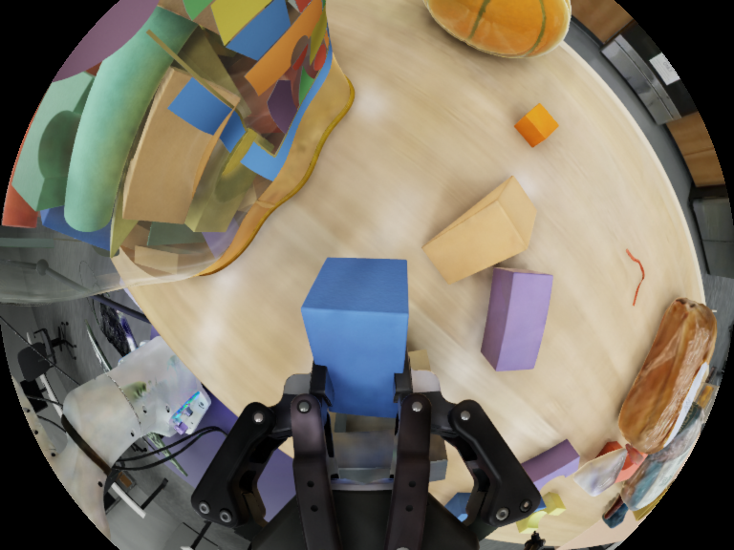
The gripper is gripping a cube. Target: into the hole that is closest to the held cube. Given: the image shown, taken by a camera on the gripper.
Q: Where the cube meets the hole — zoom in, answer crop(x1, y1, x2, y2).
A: crop(230, 240, 460, 470)
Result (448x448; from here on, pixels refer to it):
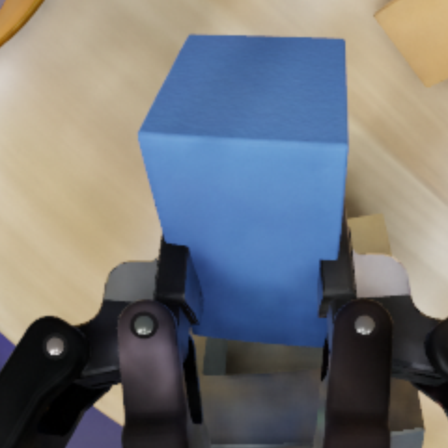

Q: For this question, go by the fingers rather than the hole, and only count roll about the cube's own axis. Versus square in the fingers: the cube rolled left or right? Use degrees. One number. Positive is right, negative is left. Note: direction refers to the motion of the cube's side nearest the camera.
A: -7

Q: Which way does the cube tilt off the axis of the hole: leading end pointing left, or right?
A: left

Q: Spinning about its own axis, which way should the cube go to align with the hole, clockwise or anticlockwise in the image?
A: It should go anticlockwise.

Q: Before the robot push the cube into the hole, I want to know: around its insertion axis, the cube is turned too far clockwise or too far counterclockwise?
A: Too far clockwise

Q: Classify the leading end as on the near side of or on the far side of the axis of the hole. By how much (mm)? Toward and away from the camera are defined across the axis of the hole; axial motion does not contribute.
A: 2.2 mm to the near side

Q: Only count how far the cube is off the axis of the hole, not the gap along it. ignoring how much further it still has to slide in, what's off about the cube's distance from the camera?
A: it's too close

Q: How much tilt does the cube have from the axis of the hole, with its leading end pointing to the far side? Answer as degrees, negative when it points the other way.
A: 6

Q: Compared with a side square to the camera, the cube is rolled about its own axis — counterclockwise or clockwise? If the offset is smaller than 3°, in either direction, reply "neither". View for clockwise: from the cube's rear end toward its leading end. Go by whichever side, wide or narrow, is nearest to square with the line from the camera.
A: clockwise
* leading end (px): (266, 288)
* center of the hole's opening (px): (271, 315)
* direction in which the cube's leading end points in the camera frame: [0.04, 0.85, 0.52]
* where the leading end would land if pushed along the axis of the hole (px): (277, 318)
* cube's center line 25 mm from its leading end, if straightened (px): (246, 234)
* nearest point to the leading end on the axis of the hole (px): (259, 284)
